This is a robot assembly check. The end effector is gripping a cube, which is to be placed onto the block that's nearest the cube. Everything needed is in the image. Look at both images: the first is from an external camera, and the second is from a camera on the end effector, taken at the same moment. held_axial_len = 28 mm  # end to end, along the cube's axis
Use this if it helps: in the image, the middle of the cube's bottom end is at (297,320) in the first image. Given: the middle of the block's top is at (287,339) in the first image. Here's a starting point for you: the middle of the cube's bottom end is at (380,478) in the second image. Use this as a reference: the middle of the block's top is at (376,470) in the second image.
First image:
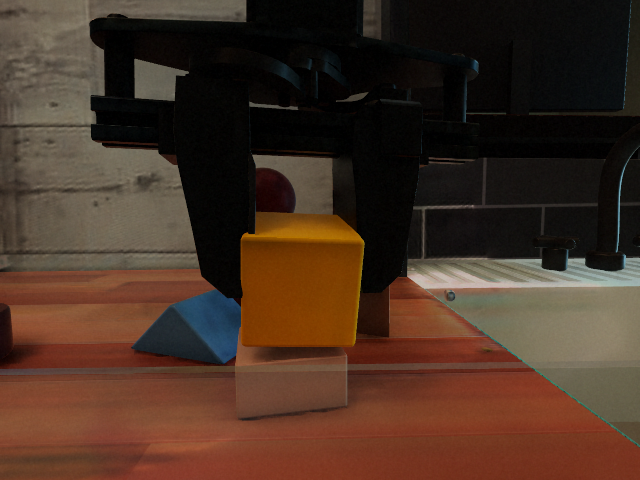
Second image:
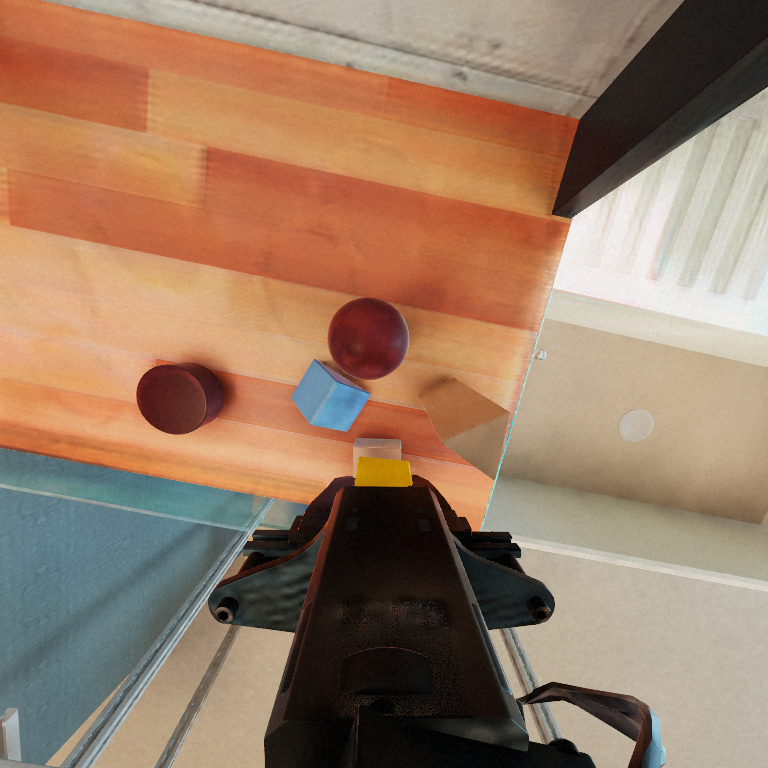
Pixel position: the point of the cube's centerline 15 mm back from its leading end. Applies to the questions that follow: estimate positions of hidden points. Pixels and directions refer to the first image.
(299,271)
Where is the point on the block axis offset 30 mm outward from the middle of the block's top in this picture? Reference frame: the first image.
(285,235)
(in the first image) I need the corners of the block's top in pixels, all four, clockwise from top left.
(238,326), (326,320), (348,354), (234,364)
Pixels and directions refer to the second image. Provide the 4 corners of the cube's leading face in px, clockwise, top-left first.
(358,455), (409,460), (401,499), (354,495)
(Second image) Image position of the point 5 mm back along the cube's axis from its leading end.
(380,484)
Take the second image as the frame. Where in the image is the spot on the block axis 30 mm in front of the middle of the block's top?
(374,501)
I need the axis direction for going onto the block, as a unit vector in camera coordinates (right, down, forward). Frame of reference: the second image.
[0.01, -0.18, 0.98]
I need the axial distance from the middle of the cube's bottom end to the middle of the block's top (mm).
6
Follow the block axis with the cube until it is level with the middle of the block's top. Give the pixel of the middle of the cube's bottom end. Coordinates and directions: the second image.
(381,473)
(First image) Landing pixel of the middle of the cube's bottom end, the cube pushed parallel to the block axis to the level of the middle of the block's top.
(297,340)
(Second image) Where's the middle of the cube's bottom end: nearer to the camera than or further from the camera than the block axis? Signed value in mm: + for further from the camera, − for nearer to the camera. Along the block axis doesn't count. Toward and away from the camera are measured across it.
+2
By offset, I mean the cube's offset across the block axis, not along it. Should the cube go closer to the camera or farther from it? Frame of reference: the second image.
Closer
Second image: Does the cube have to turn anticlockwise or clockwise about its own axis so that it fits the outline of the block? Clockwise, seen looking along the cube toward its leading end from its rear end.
Anticlockwise
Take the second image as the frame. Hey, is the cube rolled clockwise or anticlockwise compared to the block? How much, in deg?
5° clockwise
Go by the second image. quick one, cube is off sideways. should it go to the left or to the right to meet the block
to the left
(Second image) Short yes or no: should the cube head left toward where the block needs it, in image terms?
Yes
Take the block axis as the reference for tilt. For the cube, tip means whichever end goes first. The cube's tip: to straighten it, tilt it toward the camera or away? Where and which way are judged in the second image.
Away, by 11°.
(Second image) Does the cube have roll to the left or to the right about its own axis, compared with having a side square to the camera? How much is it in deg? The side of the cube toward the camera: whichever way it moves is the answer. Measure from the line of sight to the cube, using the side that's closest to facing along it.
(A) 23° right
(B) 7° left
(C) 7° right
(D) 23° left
C
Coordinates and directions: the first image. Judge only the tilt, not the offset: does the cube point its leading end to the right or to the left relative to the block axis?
Left
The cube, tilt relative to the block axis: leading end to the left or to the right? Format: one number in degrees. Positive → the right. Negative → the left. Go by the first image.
-3
